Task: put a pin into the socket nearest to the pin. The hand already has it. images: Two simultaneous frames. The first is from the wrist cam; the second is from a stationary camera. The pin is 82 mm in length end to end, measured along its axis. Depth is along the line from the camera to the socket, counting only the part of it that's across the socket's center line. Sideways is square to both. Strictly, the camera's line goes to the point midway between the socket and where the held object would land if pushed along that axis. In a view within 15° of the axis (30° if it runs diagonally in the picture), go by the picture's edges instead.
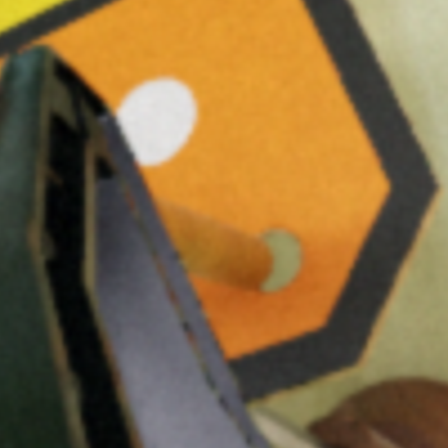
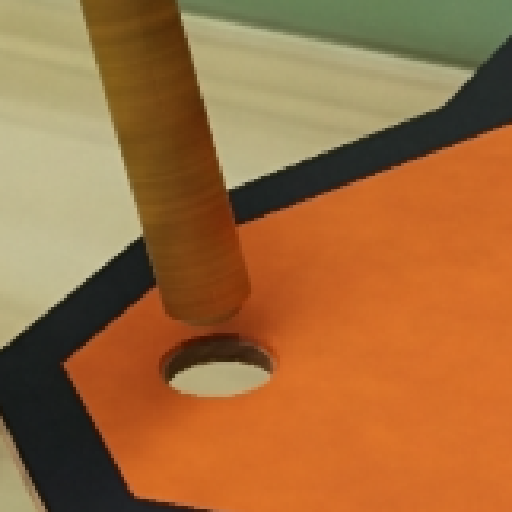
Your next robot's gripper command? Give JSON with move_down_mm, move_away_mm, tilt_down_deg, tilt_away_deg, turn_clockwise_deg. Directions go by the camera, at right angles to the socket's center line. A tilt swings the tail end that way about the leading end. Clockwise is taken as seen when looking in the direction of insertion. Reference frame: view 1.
{"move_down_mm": -2.3, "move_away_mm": 0.1, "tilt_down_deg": -7, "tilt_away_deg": 10, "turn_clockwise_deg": 0}
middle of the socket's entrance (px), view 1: (271, 259)
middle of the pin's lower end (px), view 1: (251, 264)
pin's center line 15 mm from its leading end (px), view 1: (211, 250)
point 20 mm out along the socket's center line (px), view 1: (212, 212)
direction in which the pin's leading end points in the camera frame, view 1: [0.37, 0.36, 0.86]
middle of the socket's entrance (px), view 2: (218, 364)
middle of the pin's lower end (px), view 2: (212, 314)
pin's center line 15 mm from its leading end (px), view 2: (170, 158)
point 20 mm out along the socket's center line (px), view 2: (204, 159)
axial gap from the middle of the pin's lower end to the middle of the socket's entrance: 4 mm
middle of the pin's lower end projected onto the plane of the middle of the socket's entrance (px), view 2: (215, 351)
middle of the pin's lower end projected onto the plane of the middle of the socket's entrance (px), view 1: (262, 272)
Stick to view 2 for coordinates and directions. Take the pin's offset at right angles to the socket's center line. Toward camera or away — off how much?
2 mm away from the camera.
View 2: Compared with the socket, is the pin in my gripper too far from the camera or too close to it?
It's too far from the camera.
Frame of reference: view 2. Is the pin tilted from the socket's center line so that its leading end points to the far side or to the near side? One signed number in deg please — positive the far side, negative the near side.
-6
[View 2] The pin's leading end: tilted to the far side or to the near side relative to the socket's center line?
near side
